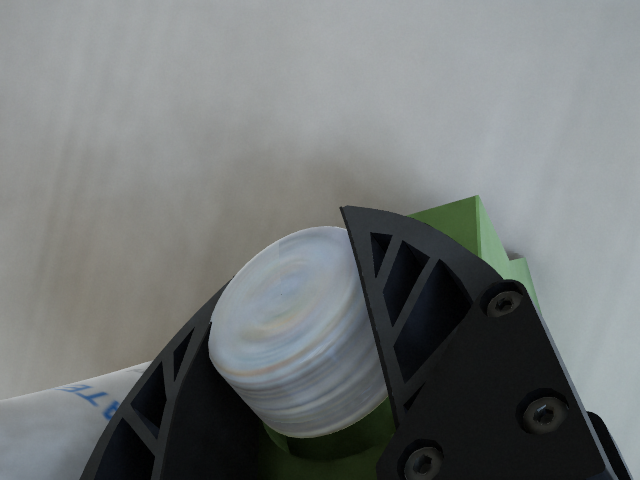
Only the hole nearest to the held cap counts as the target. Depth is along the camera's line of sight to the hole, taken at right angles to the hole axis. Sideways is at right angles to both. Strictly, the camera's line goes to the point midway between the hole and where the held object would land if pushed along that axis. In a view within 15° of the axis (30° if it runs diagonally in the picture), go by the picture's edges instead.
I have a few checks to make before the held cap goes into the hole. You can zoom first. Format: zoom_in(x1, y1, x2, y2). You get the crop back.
zoom_in(220, 140, 560, 480)
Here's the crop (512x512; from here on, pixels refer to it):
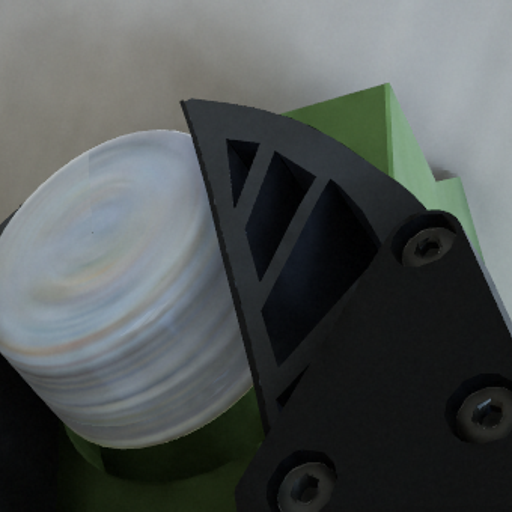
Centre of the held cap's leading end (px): [172, 321]
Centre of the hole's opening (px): [189, 345]
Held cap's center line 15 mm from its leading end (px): [115, 258]
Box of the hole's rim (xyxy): [60, 229, 330, 482]
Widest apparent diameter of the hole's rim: 301 px
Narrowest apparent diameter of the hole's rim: 215 px
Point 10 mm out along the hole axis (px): [158, 306]
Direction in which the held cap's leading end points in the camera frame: [0.52, 0.65, 0.55]
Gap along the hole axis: 8.2 mm
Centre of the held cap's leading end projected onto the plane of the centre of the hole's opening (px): [197, 354]

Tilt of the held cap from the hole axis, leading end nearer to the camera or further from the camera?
Nearer

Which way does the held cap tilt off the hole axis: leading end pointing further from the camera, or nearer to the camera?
Nearer

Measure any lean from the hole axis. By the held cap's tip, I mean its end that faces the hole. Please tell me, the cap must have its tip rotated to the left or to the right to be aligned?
To the left.

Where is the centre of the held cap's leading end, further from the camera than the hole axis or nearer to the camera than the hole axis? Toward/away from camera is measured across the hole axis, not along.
Nearer

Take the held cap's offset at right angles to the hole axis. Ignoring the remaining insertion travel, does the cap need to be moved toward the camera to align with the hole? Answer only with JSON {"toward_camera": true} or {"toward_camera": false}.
{"toward_camera": false}
